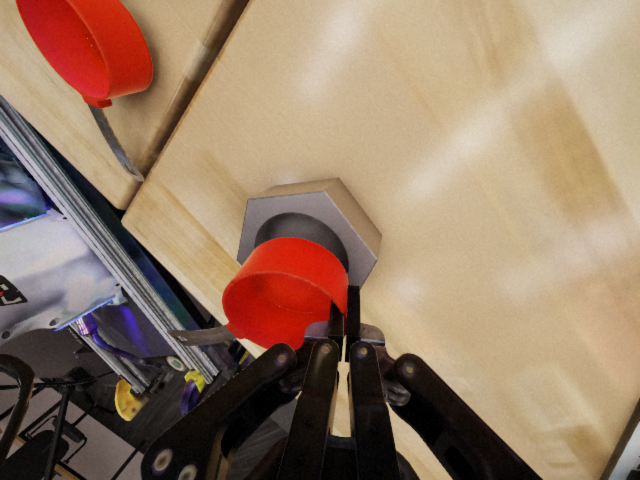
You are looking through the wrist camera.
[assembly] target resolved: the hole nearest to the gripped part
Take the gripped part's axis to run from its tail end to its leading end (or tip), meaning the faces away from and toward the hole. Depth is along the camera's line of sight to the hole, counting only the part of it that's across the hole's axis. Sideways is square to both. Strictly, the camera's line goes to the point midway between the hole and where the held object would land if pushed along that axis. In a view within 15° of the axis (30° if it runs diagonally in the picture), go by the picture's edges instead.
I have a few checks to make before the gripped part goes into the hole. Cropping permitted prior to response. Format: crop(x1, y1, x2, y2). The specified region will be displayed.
crop(200, 150, 390, 340)
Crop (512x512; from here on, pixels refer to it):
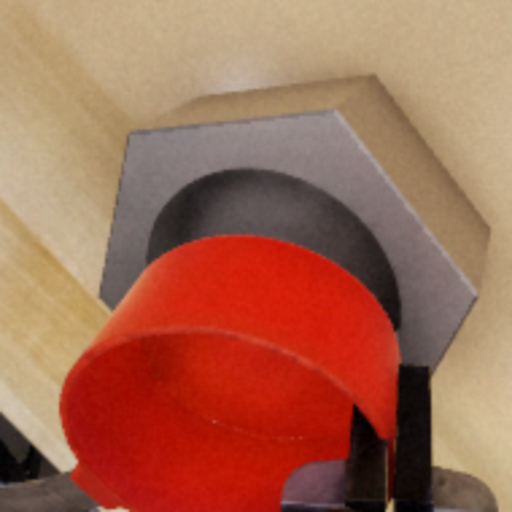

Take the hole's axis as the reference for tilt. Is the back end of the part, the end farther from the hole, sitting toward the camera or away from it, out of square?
Away from it

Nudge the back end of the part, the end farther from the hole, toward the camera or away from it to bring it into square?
Toward the camera

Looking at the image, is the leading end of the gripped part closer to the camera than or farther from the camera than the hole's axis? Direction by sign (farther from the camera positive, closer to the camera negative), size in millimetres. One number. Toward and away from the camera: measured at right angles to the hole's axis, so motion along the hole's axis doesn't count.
4.8

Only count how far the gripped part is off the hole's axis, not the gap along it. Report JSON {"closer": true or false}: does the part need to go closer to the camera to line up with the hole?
{"closer": true}

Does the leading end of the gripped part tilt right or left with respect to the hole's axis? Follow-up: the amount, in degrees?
Left, 11 deg

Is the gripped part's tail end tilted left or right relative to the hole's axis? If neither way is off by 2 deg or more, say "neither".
Right

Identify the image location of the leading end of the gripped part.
(263, 344)

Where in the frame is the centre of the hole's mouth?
(267, 297)

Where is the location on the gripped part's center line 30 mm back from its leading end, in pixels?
(230, 439)

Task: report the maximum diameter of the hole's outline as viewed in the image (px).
272 px

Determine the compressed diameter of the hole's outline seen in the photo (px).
216 px

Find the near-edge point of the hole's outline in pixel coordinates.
(335, 197)

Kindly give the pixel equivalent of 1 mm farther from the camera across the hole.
3.0

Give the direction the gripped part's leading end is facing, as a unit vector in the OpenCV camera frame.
[0.16, -0.56, 0.81]

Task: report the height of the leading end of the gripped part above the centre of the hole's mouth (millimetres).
11.0 mm

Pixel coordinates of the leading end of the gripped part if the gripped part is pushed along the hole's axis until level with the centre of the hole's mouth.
(278, 321)
